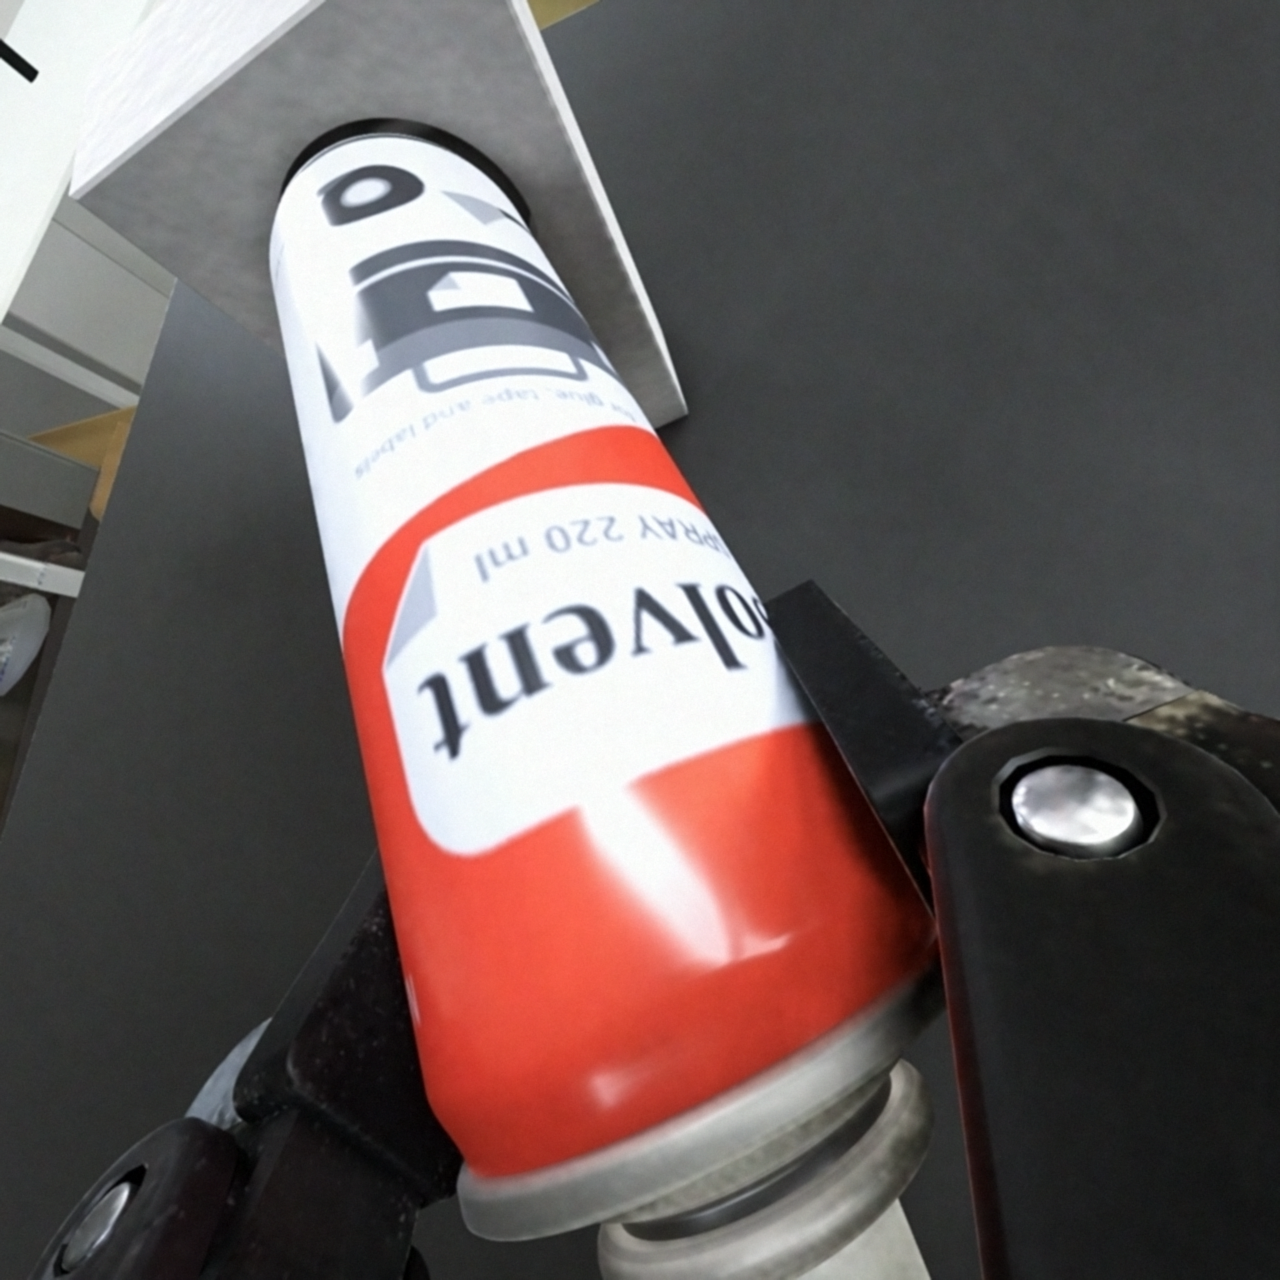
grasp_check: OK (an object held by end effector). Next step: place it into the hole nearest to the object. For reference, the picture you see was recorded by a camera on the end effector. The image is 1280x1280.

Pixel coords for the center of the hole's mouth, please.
[422, 267]
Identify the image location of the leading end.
[415, 288]
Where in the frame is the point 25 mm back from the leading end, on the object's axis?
[443, 357]
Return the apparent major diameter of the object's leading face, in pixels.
282
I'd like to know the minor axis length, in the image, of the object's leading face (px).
243
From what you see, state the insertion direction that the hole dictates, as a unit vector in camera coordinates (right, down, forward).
[-0.23, -0.92, 0.33]
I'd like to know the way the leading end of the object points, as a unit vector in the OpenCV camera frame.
[-0.39, -0.81, 0.44]
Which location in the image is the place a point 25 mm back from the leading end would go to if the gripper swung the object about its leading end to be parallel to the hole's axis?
[427, 378]
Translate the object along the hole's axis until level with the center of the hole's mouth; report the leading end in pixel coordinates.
[411, 257]
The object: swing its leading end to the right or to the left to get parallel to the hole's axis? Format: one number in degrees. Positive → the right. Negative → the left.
7.8
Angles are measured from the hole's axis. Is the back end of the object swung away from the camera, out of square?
No
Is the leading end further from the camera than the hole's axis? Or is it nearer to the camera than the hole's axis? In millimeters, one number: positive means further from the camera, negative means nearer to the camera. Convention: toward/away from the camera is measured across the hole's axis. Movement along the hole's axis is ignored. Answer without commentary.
-2
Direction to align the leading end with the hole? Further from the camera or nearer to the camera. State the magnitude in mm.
2 mm further
